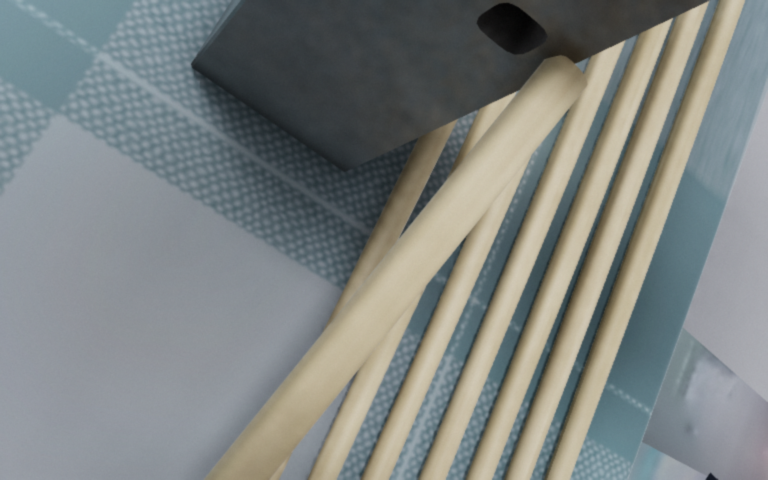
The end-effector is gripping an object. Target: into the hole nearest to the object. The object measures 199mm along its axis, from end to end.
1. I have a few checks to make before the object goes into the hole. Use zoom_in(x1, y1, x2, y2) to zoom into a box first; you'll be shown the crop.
zoom_in(410, 0, 740, 330)
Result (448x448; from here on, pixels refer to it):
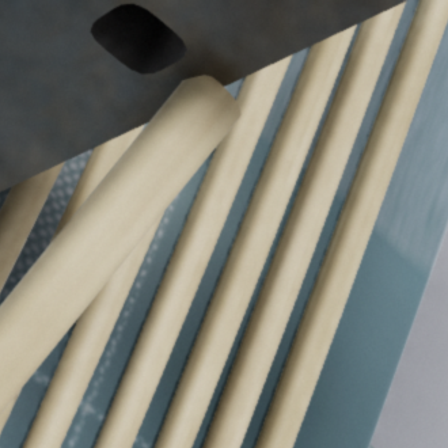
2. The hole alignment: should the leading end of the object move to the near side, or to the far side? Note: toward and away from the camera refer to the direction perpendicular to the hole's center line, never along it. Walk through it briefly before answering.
Leading end at (214, 94), hole at (137, 40)
Gap along the axis ≈ 1.0 mm
Pushed straight in, it lands at (217, 86)
Its miss has a component of 11.8 px to the far side
Scale that way ≈ 6.75 px/mm
Offset = 11.8 / 6.75 = 1.7 mm
Answer: near side
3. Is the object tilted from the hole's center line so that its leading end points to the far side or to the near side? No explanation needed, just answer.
near side
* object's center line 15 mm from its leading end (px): (116, 216)
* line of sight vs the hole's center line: 53 degrees
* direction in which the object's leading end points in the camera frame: [0.63, -0.77, 0.12]
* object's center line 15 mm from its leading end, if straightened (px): (158, 225)
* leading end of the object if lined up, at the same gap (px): (134, 48)
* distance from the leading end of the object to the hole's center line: 8.7 mm
